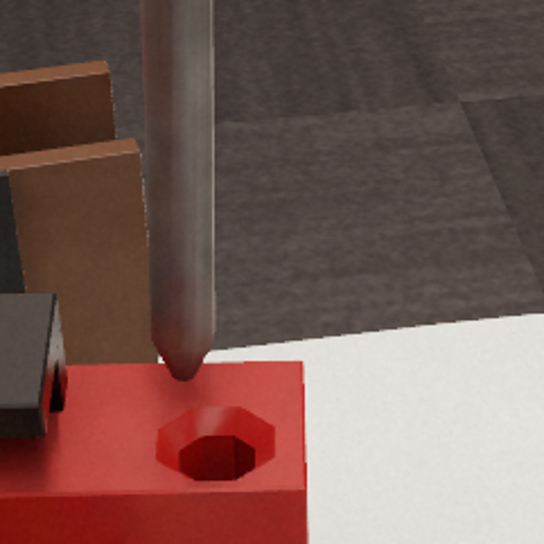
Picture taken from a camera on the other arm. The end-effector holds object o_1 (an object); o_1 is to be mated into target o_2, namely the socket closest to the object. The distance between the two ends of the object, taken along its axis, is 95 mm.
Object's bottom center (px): (184, 377)
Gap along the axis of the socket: 1 mm
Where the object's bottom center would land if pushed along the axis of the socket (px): (184, 388)
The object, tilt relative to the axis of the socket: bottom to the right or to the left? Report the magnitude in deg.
3° left
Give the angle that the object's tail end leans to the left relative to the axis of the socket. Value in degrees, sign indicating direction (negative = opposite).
-3
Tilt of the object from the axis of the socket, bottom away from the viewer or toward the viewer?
Toward
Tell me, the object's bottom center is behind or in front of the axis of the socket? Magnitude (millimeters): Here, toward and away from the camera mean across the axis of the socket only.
9 mm behind
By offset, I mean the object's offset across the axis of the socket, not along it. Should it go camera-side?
Yes.
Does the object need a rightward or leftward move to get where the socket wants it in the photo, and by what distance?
Rightward, 3 mm
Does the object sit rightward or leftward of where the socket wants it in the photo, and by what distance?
Leftward, 3 mm
